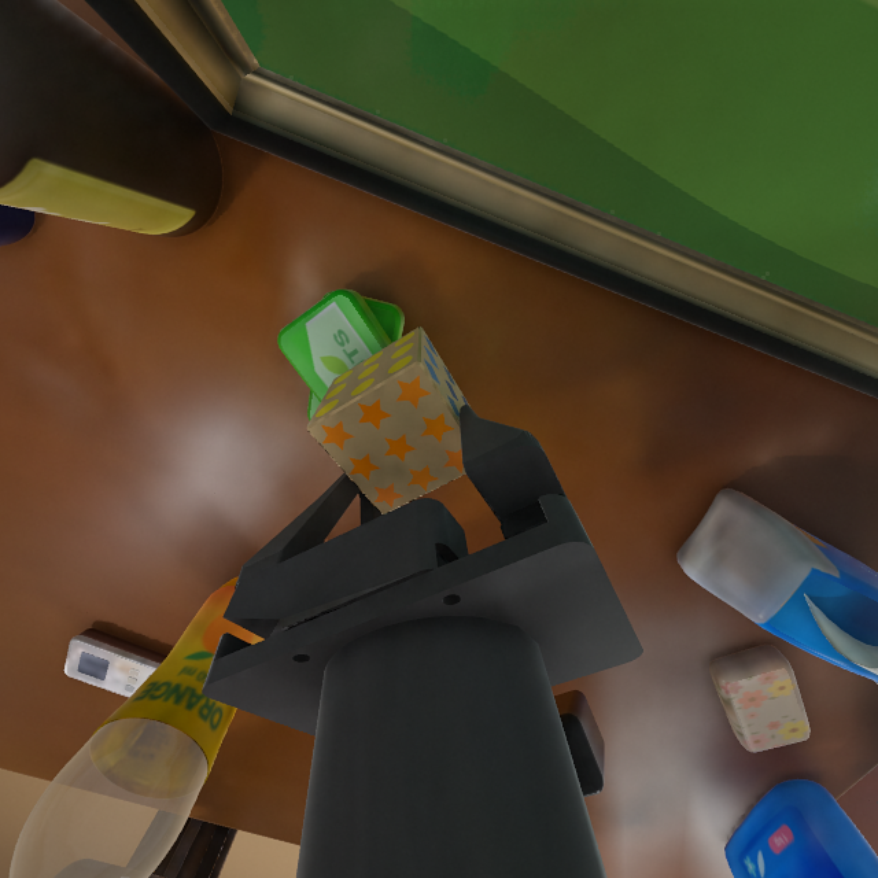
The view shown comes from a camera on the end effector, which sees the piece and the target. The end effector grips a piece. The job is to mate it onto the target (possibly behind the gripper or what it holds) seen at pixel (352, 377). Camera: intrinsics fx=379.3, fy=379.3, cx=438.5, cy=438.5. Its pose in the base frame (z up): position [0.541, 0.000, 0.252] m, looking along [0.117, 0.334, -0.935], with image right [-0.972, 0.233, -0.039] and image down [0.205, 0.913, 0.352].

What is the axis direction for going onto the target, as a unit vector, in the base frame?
[0.00, 0.00, -1.00]
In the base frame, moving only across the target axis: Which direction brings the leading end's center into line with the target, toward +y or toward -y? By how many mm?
14 mm -y
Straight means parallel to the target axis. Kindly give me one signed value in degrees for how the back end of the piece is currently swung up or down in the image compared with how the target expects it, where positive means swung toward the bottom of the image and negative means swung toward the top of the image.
+9.4°
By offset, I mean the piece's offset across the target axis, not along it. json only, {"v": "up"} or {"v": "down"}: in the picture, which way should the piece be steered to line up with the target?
{"v": "up"}
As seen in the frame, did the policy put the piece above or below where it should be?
Below
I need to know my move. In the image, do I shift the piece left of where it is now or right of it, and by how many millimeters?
Left of it, 30 mm
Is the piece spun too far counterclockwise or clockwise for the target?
Clockwise
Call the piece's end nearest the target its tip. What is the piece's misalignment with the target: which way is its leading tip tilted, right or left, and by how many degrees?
Left, 4.0 degrees
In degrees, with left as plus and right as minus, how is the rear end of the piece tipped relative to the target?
-4.0°
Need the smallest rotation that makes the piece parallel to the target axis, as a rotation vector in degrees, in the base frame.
[10, 2, 0]
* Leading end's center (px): (404, 395)
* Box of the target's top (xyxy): [270, 283, 430, 456]
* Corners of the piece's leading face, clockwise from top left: (332, 379), (420, 324), (472, 410), (391, 454)
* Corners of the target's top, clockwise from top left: (270, 337), (343, 283), (430, 414), (360, 456)
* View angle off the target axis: 18.7°
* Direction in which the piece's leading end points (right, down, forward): [-0.03, -0.50, 0.87]
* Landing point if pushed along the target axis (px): (407, 390)
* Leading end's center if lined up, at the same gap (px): (347, 381)
